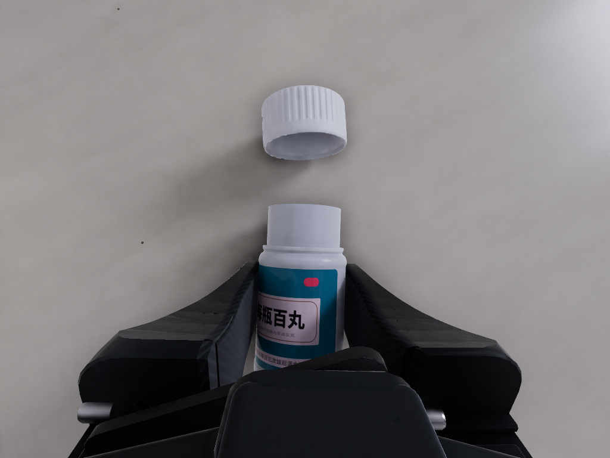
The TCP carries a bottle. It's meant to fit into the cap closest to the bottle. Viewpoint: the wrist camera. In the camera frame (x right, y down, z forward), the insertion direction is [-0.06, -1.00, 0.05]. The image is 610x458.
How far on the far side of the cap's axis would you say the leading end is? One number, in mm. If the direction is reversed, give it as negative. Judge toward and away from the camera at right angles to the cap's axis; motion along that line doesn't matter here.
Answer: 0.1
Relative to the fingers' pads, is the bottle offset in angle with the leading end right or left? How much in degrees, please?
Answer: 0 degrees
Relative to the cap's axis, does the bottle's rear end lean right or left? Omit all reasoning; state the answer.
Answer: Left
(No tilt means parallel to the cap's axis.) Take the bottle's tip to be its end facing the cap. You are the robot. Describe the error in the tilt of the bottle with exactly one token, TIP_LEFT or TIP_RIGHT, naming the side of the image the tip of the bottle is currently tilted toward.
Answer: TIP_RIGHT
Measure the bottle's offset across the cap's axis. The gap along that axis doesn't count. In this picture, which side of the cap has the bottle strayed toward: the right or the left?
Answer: It has strayed toward the left.
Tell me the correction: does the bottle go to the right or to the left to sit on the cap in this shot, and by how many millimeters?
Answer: To the right, 1.7 millimeters
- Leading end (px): (304, 208)
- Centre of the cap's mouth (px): (305, 148)
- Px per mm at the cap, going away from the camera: 0.8
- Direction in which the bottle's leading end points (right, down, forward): [0.04, -1.00, 0.04]
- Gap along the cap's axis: 26.0 mm
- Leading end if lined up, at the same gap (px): (308, 208)
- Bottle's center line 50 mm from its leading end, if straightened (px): (311, 328)
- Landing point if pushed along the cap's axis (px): (301, 148)
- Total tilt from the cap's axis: 5 degrees
